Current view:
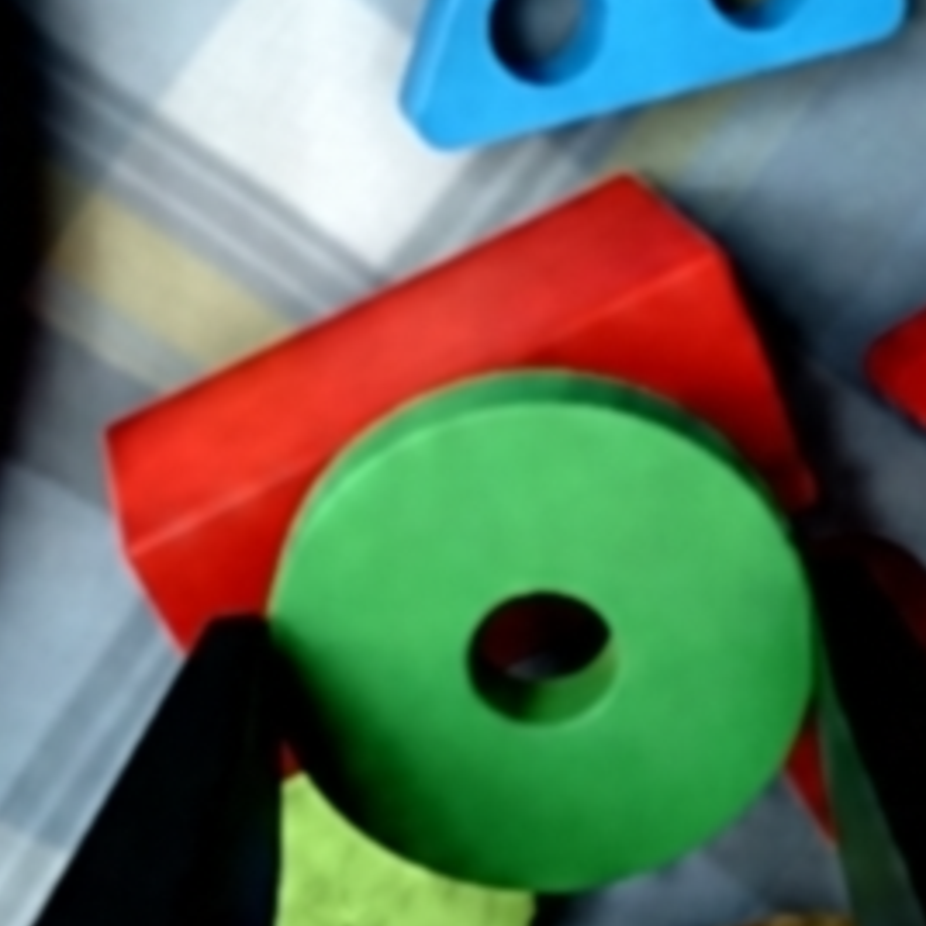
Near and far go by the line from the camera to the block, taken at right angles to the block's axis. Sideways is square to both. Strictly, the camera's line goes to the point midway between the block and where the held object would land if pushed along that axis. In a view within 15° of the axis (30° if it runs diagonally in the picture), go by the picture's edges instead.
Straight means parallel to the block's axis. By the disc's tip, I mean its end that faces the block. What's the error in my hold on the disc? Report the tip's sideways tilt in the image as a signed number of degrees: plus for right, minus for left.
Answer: 13°
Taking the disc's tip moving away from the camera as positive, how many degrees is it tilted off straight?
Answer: 8°
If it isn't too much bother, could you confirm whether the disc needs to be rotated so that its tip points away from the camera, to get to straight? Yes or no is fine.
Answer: No
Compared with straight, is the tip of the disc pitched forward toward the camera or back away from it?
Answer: The tip is pitched back away from the camera.
